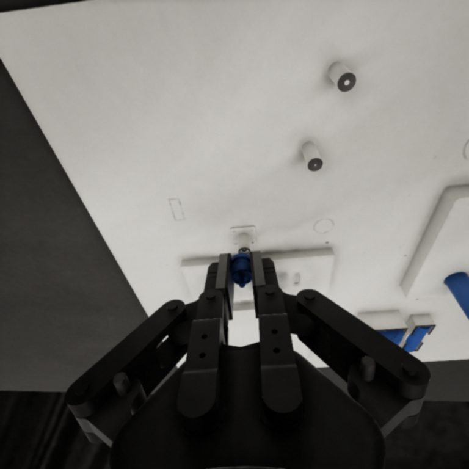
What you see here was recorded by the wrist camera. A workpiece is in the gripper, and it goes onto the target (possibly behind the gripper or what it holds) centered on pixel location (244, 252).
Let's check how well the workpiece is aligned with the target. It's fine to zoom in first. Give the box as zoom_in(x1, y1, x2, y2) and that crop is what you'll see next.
zoom_in(180, 210, 280, 310)
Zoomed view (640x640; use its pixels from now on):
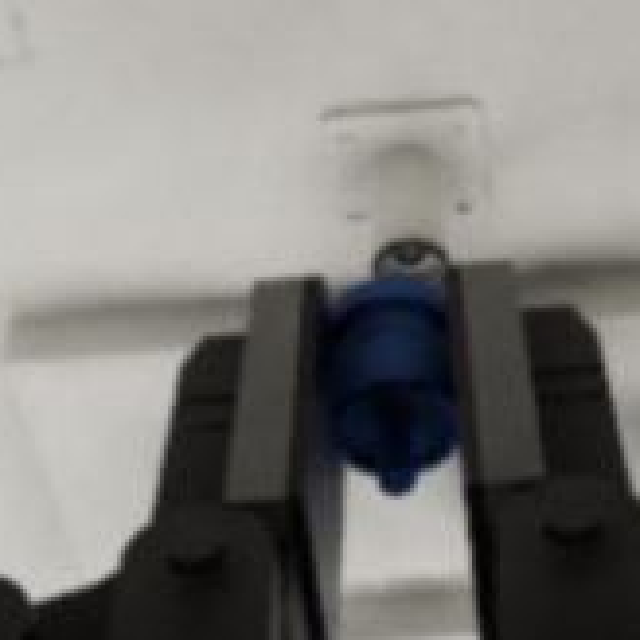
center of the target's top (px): (410,269)
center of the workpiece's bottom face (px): (392,328)
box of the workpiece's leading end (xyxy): [321, 273, 462, 381]
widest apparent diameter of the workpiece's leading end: 141 px
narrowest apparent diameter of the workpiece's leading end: 108 px
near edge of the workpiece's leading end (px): (389,273)
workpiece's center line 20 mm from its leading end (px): (397,467)
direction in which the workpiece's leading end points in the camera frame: [-0.01, -0.57, 0.82]
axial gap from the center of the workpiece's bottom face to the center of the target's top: 10.8 mm
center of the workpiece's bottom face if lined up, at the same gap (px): (414,347)
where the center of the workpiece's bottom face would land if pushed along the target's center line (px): (389,251)
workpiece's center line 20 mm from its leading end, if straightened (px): (398,489)

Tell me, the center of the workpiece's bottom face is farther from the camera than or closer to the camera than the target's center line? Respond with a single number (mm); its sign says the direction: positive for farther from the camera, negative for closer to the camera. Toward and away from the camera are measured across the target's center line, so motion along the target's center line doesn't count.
-3.0

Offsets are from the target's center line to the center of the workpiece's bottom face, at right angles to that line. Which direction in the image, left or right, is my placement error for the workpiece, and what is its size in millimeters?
Left, 2.2 mm

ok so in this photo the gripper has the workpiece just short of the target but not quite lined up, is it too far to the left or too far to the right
too far to the left

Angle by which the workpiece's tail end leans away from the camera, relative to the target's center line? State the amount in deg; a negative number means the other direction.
-9

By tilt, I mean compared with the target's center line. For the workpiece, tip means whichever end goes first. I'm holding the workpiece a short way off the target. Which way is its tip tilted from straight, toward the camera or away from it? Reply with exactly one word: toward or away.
away
